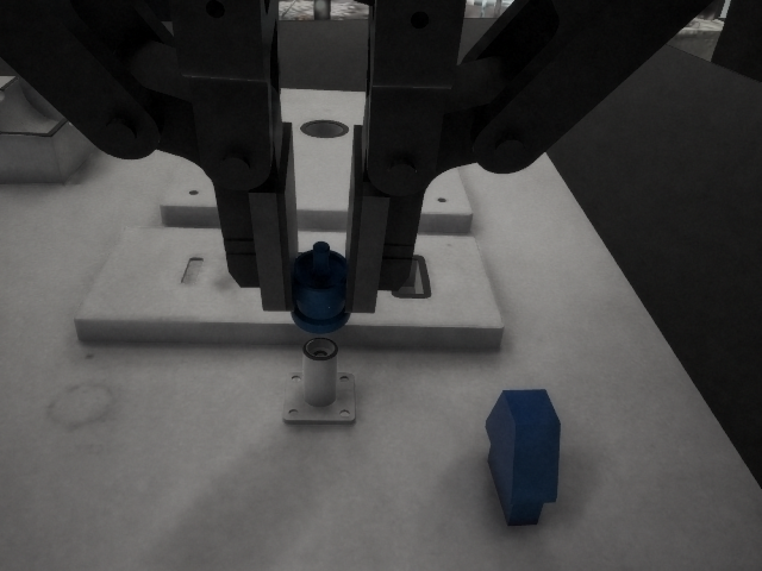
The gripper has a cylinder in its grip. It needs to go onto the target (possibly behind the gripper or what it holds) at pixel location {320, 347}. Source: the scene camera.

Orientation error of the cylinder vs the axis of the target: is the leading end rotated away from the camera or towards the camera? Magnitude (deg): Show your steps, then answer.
If it were straight, the cylinder would be seen about 53° from end-on
It's seen about 40° from end-on
Its top leans 53 - 40 = 13° towards the camera, so its leading end points away from the camera
Answer: Away, 13 deg

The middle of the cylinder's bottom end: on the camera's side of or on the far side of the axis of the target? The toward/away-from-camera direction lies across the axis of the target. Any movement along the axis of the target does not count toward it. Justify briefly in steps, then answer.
Leading end at x=321, y=311, target at x=320, y=347
Gap along the axis ≈ 6.3 mm
Pushed straight on, it lands at x=320, y=332
Its miss has a component of 14.9 px away from the camera
Scale that way ≈ 2.6 px/mm
Offset = 14.9 / 2.6 = 5.7 mm
Answer: Far side

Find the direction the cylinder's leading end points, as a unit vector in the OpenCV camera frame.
[-0.07, 0.67, 0.74]

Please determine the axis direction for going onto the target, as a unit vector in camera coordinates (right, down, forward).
[-0.06, 0.83, 0.56]

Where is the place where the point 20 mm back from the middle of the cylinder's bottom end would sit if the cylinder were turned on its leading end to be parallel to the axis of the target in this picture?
x=321, y=240
